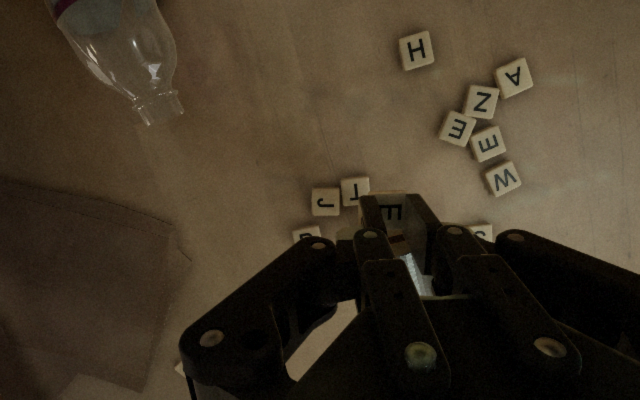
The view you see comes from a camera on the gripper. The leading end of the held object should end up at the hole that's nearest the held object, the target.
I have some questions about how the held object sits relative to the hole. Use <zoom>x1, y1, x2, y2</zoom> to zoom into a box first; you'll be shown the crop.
<zoom>320, 160, 450, 290</zoom>
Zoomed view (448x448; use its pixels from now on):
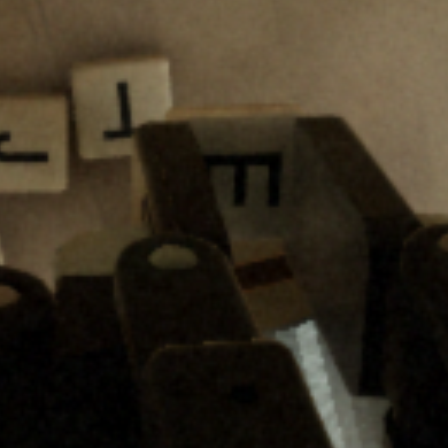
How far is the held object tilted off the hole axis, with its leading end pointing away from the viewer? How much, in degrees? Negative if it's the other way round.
7
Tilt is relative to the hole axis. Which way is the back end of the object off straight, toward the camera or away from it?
Toward the camera, by 7°.
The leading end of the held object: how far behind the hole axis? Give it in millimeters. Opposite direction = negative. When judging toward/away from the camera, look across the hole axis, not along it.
-10.5
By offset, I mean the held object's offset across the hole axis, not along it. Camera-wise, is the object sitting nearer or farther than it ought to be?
nearer
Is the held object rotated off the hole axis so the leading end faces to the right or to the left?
Left
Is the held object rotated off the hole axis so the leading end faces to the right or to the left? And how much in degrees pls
15 deg left
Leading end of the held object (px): (232, 236)
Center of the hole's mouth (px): (240, 278)
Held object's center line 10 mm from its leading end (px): (234, 170)
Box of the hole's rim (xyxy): [158, 246, 328, 311]
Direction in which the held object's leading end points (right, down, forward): [0.04, 0.93, 0.36]
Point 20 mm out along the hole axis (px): (208, 154)
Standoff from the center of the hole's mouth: 10.6 mm
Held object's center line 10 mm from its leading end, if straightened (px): (214, 170)
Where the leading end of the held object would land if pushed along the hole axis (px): (250, 304)
